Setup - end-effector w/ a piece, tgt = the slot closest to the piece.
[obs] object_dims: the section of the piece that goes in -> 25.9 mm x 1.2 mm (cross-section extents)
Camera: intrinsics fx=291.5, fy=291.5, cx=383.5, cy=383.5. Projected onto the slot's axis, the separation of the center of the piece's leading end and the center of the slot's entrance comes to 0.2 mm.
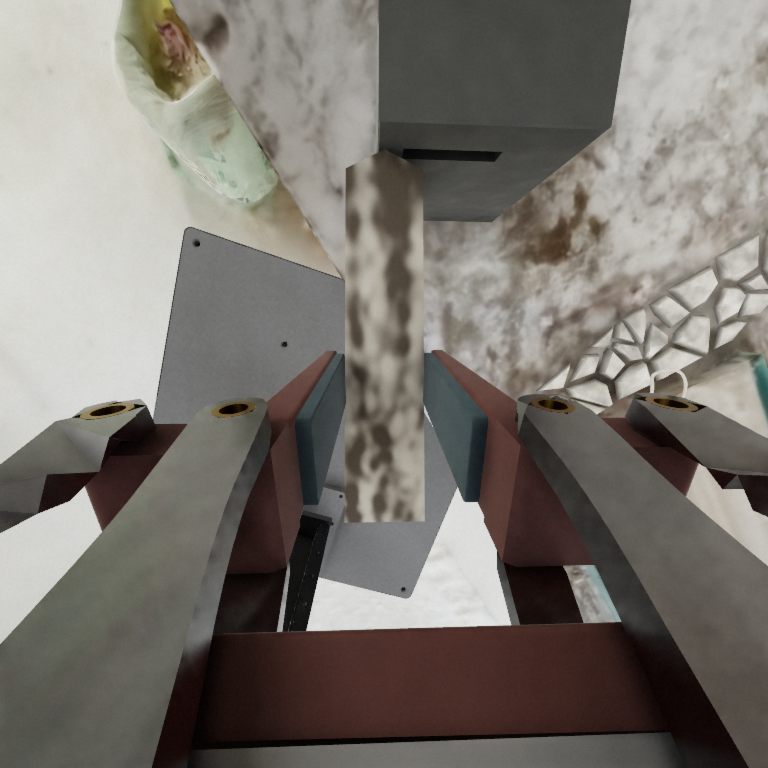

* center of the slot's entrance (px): (450, 155)
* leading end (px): (384, 150)
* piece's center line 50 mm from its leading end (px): (384, 317)
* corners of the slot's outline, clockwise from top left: (403, 148), (502, 151), (494, 161), (401, 158)
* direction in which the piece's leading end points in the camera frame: [0.00, -0.95, -0.30]
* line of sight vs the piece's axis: 69 deg
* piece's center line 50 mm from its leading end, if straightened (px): (382, 317)
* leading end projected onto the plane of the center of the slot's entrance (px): (384, 149)
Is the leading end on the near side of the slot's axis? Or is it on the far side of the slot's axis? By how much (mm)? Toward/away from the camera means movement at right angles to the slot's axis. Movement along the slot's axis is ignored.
near side, 5 mm
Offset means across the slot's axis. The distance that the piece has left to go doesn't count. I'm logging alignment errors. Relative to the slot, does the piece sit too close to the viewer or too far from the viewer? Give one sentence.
It sits too close to the viewer.
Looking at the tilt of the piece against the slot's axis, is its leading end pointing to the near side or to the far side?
near side
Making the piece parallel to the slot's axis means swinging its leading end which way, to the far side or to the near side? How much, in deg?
far side, 5 deg
